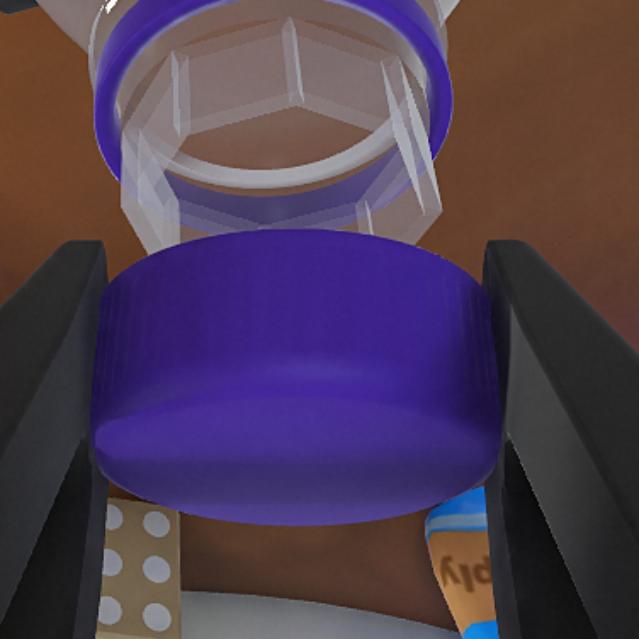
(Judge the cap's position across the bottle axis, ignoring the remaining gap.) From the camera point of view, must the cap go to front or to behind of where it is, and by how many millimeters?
To front, 5 mm

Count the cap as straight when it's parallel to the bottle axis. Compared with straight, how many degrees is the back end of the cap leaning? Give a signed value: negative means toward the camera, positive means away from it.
+13°

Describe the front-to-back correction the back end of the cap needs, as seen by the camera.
Leaning toward the camera

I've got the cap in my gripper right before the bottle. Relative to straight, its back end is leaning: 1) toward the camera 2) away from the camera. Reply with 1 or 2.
2

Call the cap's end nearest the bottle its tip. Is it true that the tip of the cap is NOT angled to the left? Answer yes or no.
yes
